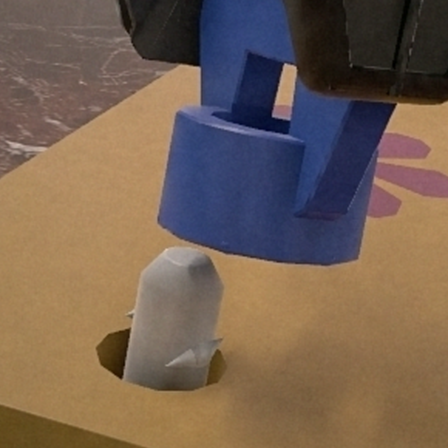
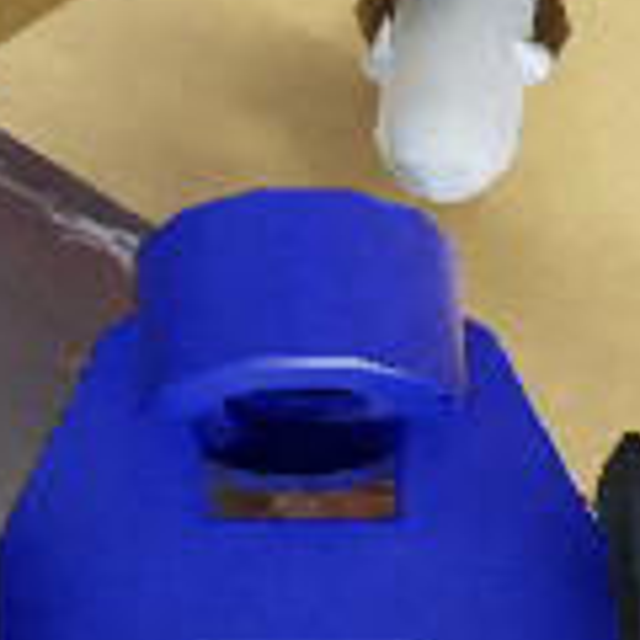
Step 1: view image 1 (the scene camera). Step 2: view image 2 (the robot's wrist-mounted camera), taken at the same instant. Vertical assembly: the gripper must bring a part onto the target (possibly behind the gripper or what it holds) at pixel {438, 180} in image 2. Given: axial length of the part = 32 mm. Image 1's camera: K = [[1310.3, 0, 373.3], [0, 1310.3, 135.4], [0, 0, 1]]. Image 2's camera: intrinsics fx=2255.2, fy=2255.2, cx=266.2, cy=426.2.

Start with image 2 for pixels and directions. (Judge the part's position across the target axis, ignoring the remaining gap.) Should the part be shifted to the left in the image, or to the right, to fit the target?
It should be shifted to the right.
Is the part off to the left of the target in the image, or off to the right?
It's off to the left.
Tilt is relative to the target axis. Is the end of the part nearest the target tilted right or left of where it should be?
left
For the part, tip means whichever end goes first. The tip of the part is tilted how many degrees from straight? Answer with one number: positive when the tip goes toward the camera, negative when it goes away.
+4°
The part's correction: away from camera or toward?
Toward the camera.
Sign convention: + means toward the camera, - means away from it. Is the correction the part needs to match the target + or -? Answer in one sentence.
The correction is +.
